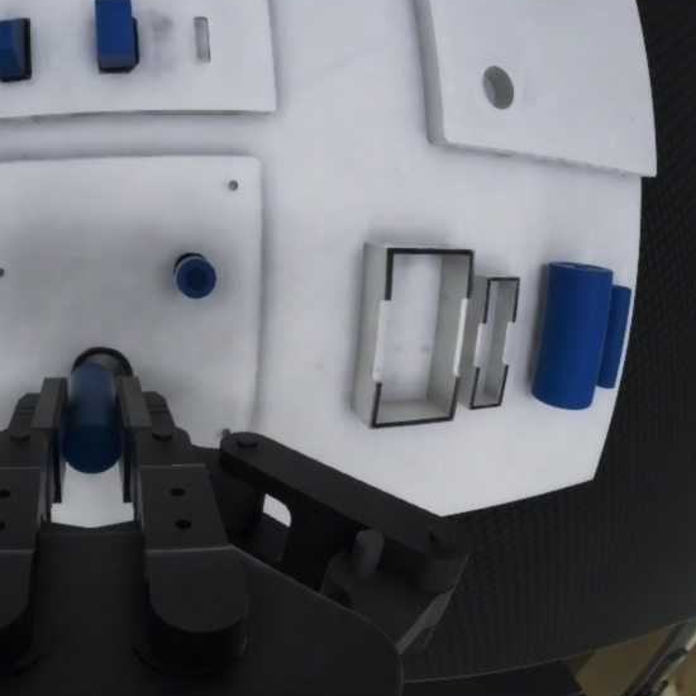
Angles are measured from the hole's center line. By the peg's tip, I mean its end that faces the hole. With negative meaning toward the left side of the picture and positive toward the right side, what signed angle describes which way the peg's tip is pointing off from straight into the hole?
-6.1°

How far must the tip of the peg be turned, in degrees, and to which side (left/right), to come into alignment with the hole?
6.1 degrees, right

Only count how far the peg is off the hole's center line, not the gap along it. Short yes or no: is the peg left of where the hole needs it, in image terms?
Yes

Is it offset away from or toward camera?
Away

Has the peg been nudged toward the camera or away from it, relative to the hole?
Away from it
